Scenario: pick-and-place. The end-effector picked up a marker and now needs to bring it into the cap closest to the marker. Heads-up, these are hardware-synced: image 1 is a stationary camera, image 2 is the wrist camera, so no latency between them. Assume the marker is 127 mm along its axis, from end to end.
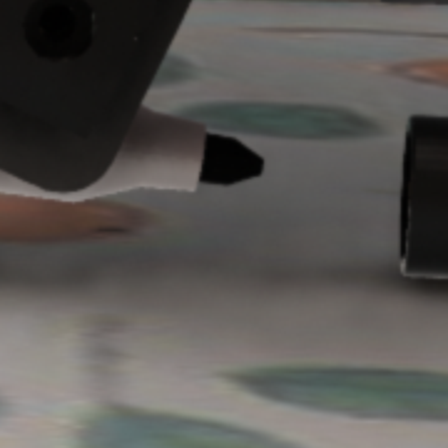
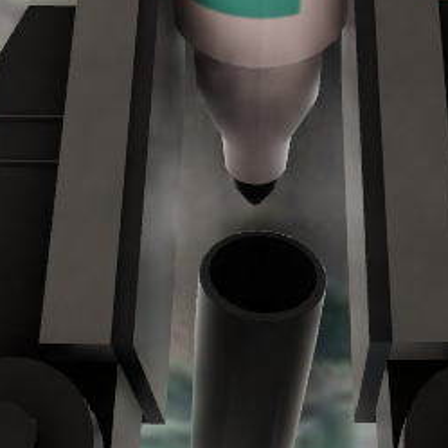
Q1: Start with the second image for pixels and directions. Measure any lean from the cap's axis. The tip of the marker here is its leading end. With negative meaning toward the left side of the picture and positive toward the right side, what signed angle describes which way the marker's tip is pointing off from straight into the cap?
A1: +3°

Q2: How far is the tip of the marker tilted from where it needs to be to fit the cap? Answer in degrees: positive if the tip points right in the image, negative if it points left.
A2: +3°

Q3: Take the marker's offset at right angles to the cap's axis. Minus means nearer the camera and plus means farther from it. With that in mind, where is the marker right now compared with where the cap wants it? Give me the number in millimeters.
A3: -2.6 mm

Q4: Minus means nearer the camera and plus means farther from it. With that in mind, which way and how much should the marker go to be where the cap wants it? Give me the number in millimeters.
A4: +2.6 mm

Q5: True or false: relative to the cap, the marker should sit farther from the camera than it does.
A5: True

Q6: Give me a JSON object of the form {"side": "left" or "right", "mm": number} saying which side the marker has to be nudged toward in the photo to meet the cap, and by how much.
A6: {"side": "right", "mm": 1.9}

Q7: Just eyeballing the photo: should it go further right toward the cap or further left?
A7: It should go further right.

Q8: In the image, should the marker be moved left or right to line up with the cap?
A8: Right

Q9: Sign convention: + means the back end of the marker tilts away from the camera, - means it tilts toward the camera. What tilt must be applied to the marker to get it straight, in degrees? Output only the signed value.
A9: +8

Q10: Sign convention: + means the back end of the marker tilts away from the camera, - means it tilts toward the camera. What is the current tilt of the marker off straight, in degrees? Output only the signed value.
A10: -8
